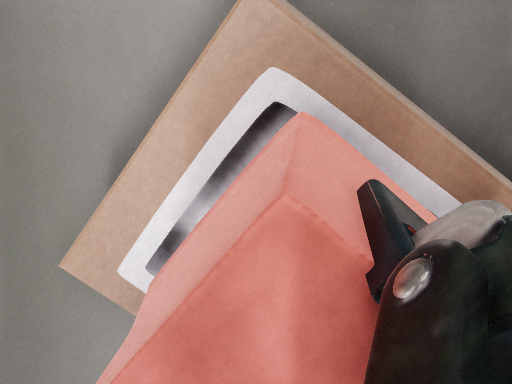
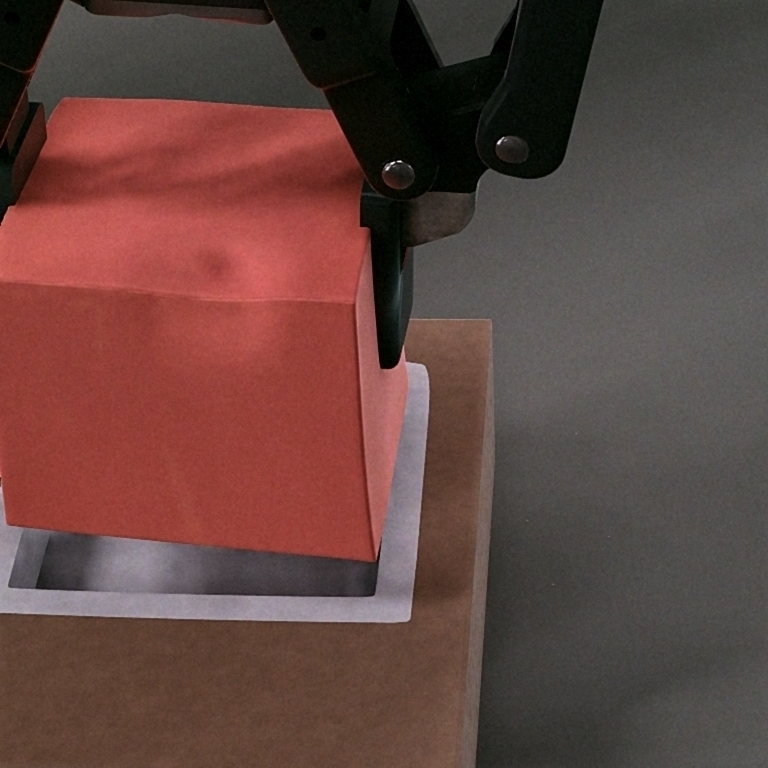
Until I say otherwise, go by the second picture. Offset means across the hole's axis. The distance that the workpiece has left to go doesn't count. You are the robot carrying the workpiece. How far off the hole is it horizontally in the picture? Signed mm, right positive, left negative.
+2.3 mm
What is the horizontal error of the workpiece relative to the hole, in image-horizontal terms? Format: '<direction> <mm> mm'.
right 2.3 mm
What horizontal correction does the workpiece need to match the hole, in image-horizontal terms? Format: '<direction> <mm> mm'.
left 2.3 mm
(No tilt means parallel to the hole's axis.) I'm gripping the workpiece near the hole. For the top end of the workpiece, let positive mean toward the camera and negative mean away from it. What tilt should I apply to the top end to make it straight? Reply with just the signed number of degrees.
2.7
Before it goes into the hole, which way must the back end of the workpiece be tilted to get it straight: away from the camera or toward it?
The back end must be tilted 2.7° toward the camera.
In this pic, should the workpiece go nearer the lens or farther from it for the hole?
Farther
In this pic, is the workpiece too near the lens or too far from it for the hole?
Too near
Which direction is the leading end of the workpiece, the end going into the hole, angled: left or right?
left
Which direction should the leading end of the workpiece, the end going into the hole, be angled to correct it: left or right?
right
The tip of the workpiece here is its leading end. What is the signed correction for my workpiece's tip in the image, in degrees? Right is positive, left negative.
3.8°
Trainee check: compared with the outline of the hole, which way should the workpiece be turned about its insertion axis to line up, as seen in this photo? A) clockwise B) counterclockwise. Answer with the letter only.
B
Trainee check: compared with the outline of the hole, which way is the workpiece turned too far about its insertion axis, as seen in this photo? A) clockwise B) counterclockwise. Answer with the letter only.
A
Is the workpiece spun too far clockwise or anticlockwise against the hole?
clockwise
